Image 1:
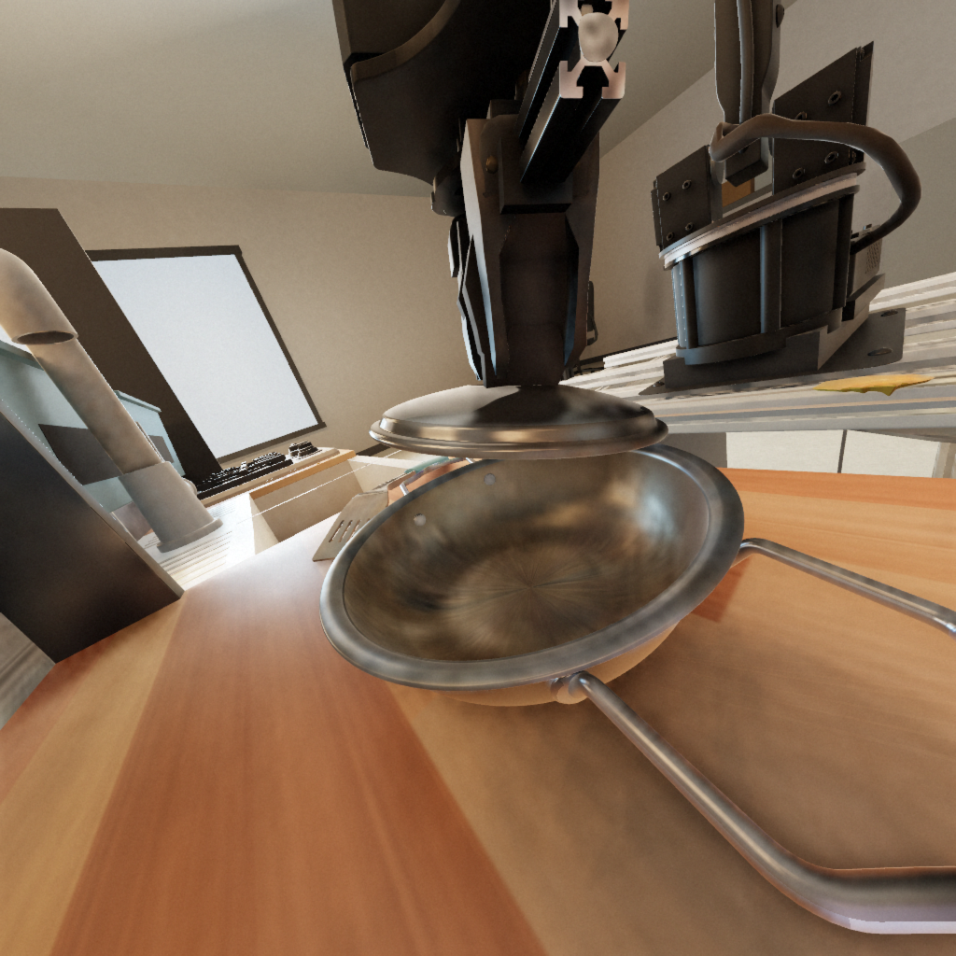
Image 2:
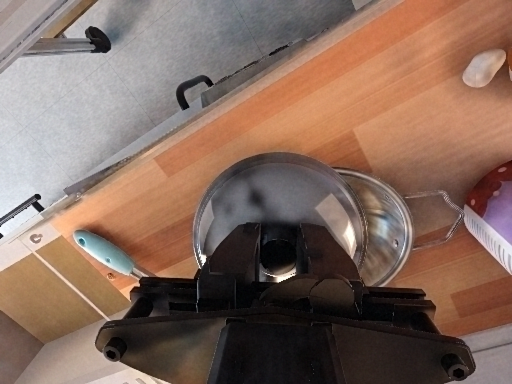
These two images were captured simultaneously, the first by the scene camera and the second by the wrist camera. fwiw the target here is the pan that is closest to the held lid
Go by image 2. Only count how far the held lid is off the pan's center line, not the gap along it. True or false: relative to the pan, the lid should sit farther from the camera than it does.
True
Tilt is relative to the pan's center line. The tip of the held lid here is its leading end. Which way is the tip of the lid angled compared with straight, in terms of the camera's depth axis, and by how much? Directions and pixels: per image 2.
Away from the camera, 16°
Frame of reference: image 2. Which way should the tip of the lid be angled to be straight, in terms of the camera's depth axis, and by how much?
Toward the camera, 16°
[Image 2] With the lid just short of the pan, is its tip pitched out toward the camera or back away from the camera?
Back away from the camera
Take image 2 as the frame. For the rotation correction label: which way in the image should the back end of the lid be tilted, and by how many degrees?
Left, 3°
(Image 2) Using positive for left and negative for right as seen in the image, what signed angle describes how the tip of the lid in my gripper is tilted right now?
3°
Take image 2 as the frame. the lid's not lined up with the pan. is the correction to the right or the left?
to the right
